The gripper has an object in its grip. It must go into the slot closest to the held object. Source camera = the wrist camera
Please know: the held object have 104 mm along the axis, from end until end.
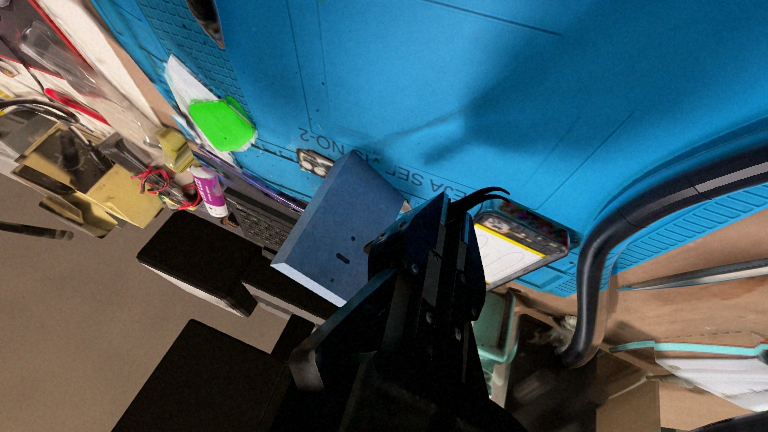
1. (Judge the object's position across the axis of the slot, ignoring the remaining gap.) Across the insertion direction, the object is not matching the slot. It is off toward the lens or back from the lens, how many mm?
Back from the lens, 3 mm.

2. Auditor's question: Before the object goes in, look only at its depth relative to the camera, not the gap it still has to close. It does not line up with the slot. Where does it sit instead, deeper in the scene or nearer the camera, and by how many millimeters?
Deeper in the scene, 3 mm

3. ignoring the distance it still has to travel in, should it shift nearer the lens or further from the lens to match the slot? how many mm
nearer the lens, 3 mm

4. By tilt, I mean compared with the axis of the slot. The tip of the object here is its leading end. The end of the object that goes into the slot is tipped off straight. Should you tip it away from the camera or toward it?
away

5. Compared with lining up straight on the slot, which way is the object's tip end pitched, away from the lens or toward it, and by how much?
Toward the lens, 4°

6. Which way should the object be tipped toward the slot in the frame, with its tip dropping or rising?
rising

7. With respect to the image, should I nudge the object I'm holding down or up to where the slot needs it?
down

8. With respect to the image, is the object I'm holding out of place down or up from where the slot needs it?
up

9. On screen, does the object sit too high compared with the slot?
Yes
